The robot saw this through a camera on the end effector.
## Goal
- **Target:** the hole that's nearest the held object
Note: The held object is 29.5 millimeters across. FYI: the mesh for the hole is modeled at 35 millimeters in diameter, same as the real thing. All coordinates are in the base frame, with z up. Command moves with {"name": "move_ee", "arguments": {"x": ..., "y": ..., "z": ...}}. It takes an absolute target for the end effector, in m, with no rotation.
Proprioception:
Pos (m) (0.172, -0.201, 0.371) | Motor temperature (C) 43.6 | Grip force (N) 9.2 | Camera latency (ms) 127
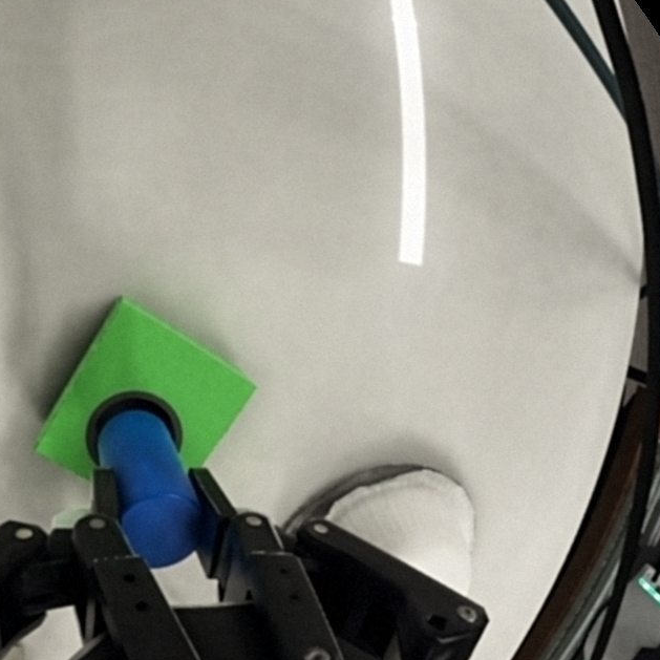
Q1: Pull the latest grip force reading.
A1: 9.2 N

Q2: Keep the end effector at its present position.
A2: {"name": "move_ee", "arguments": {"x": 0.172, "y": -0.201, "z": 0.371}}
